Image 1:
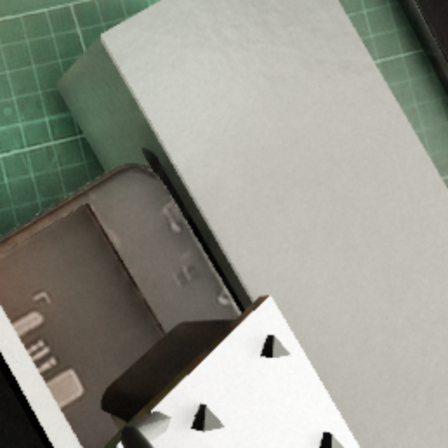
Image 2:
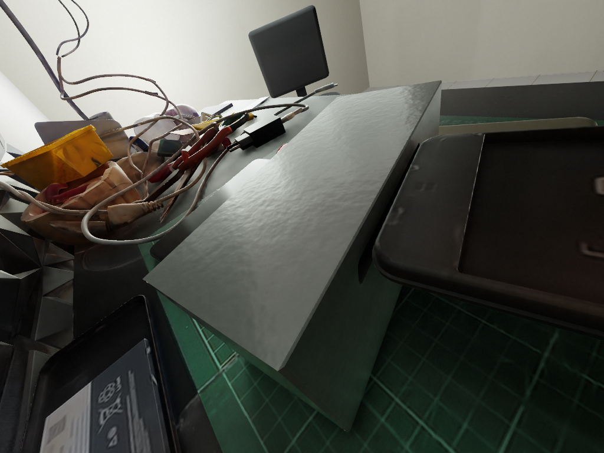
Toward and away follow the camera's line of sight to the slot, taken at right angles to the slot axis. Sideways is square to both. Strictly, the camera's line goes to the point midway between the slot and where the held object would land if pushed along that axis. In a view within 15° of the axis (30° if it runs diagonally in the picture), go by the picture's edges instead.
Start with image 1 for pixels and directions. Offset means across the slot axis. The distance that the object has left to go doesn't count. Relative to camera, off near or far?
Near
